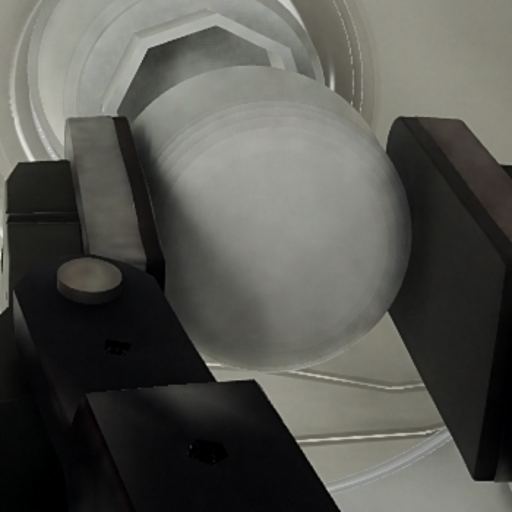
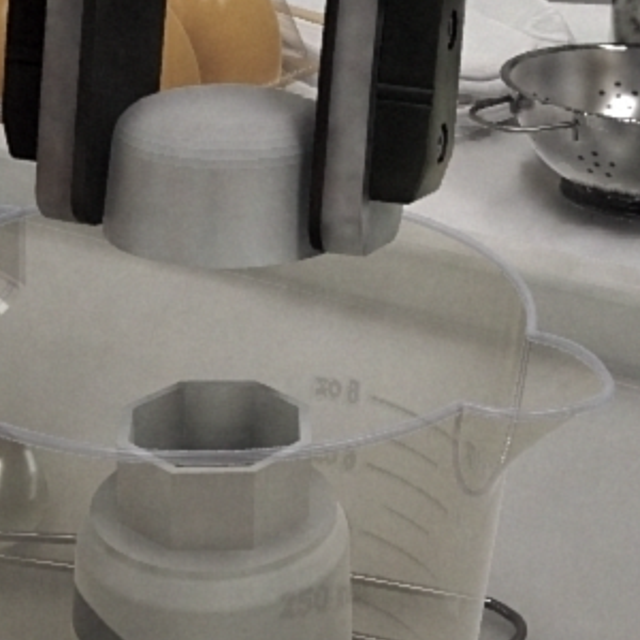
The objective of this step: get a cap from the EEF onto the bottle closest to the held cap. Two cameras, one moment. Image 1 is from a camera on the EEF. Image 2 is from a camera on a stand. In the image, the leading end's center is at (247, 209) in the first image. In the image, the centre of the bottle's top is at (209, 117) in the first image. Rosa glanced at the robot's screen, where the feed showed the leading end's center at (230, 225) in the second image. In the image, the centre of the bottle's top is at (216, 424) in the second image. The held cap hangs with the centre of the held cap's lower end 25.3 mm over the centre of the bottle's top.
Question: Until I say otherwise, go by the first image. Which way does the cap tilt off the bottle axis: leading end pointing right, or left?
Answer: left

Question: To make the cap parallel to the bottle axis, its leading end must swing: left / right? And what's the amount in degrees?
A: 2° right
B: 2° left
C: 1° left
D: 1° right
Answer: A

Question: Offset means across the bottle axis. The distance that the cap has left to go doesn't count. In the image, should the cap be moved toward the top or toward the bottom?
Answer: Top

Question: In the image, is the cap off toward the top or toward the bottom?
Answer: Bottom

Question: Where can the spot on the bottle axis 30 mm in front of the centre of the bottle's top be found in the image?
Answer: (244, 152)

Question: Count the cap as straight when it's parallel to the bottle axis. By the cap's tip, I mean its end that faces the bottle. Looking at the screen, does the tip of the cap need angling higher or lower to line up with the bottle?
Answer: Lower

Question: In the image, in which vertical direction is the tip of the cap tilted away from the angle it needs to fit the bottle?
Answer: Up

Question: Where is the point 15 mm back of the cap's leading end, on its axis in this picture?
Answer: (274, 243)

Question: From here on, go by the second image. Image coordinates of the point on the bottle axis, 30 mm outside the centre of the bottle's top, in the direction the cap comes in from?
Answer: (219, 210)

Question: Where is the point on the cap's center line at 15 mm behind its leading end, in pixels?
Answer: (229, 113)

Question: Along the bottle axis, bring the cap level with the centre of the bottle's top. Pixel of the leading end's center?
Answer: (227, 398)

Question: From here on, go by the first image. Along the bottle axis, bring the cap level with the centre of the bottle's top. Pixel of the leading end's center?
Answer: (216, 171)

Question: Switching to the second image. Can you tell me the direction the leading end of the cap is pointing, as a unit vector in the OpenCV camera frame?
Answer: [-0.05, 0.96, 0.29]

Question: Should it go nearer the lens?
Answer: Yes
